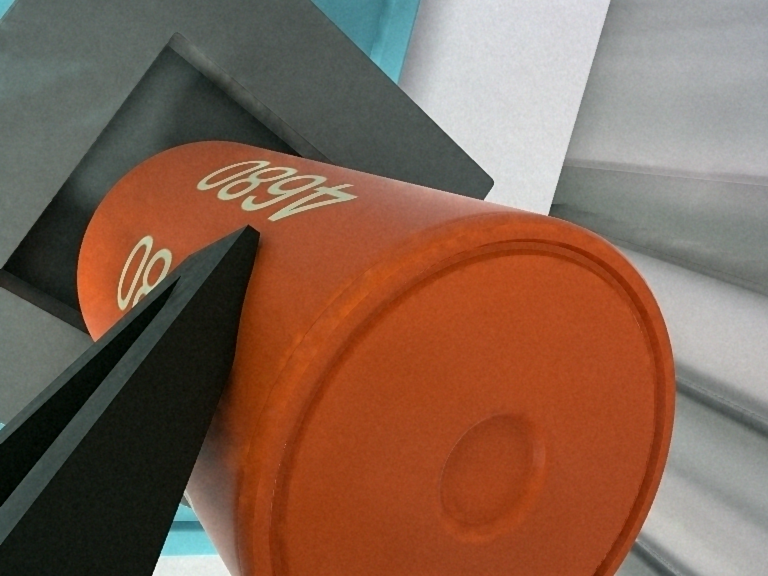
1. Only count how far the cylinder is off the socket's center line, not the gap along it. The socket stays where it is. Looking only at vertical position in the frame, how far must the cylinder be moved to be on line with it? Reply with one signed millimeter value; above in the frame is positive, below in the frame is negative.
+6 mm
